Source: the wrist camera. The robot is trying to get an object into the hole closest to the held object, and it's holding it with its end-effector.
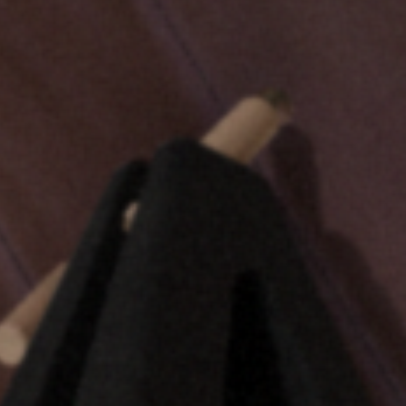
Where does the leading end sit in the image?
[259, 116]
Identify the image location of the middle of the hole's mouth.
[273, 107]
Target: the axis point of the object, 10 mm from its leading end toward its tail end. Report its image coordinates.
[225, 150]
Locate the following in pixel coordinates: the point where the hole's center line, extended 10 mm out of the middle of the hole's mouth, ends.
[251, 132]
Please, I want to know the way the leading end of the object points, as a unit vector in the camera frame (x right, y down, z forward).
[0.44, -0.23, 0.87]
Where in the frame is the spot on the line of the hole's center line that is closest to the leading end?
[255, 127]
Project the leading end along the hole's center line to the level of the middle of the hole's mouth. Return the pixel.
[277, 96]
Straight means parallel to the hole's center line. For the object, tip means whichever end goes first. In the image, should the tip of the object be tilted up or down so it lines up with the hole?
down
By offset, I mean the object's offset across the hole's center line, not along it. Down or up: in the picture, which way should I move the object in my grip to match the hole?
down
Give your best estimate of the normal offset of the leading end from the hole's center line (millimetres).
1.6 mm
